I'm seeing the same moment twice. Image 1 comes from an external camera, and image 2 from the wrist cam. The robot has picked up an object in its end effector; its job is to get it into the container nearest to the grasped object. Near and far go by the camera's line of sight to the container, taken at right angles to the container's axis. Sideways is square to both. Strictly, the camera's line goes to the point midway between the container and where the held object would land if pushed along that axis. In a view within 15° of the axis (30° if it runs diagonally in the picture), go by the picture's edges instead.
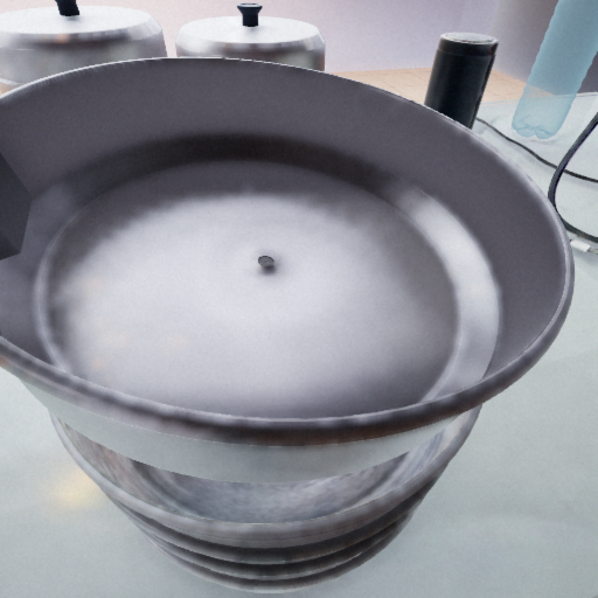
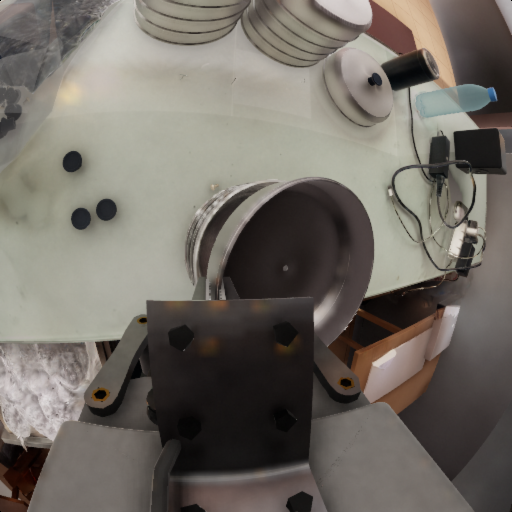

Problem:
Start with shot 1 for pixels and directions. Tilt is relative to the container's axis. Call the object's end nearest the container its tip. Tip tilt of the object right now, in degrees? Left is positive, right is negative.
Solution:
+6°
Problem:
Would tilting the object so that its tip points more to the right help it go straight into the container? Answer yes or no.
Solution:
yes
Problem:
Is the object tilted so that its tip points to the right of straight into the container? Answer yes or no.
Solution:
no
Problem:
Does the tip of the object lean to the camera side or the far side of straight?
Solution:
It leans to the far side, by 3°.
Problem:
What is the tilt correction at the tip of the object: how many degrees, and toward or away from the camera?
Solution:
3° toward the camera
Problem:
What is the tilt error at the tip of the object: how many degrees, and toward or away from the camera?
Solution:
3° away from the camera
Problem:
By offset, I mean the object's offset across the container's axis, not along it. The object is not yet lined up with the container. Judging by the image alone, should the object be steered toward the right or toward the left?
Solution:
Toward the right
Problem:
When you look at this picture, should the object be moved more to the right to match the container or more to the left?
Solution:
right
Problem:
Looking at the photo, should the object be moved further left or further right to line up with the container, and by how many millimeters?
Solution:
Further right, 2.2 mm
